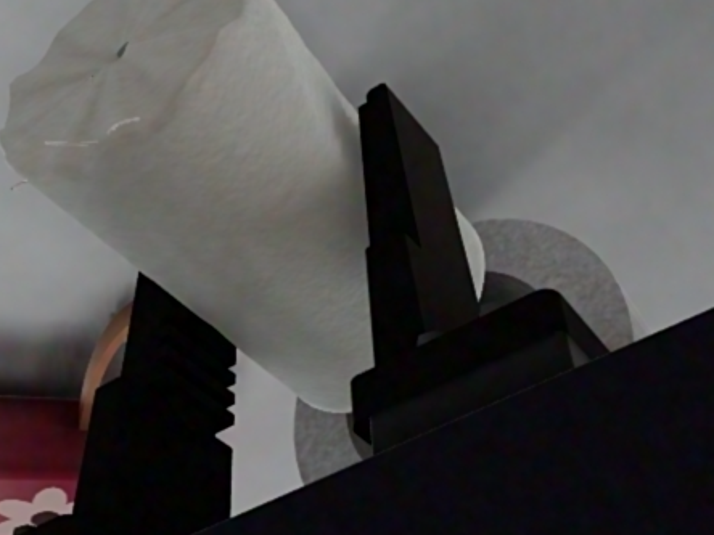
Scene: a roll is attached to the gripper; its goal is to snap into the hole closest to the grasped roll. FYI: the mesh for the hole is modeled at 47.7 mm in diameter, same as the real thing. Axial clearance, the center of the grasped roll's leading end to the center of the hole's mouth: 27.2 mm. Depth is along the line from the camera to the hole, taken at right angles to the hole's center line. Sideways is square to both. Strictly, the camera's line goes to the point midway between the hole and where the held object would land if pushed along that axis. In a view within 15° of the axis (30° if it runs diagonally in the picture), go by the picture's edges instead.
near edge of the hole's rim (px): (523, 447)
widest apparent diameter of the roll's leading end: 242 px
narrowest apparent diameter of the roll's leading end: 154 px
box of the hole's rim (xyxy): [346, 271, 563, 491]
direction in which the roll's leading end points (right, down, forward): [0.55, 0.55, 0.63]
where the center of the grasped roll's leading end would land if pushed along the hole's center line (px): (451, 374)
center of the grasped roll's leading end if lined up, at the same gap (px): (380, 308)
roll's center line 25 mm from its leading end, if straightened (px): (304, 232)
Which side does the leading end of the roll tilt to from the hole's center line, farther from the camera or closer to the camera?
closer
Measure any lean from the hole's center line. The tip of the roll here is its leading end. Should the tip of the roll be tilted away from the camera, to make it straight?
Yes
